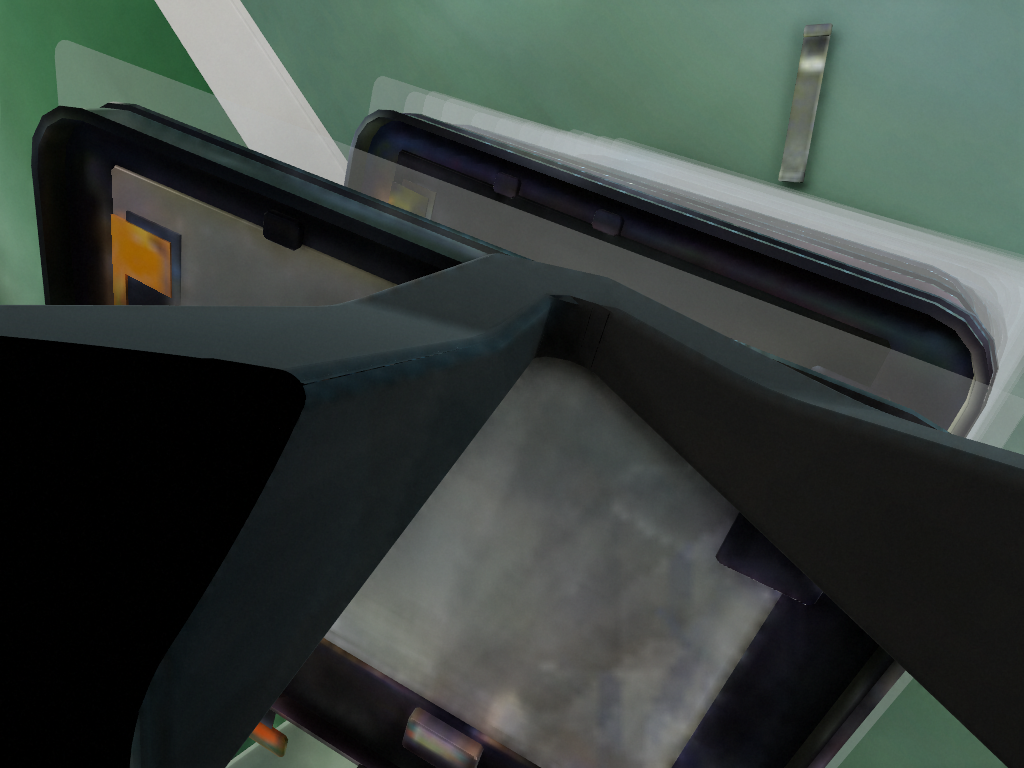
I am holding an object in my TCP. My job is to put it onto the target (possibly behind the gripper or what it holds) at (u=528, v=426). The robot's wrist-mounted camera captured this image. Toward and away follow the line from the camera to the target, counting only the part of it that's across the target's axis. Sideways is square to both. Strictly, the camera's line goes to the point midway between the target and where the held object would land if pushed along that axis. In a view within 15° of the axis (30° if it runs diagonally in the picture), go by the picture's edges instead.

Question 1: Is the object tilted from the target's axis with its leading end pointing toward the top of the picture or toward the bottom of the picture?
up

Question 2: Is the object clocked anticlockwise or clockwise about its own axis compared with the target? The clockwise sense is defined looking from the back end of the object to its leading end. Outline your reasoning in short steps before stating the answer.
Across its leading end, its midline runs from (78, 355) to (843, 760)
Matched to the target, that would run from (79, 366) to (851, 749)
So it's rolled about 2° clockwise
So: clockwise

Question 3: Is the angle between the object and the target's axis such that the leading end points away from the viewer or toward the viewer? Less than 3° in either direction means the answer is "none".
away

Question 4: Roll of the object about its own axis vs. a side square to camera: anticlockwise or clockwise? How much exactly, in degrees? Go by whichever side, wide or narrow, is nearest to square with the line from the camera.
24° anticlockwise

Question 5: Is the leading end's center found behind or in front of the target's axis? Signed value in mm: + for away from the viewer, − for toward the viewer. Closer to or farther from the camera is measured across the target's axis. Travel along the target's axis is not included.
+2.8

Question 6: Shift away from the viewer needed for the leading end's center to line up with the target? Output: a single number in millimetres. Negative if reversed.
-2.8
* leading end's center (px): (399, 525)
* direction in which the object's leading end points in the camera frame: [0.39, -0.37, 0.84]
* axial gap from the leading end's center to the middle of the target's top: 35.0 mm
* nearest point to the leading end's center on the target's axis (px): (395, 483)
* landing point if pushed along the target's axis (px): (531, 459)
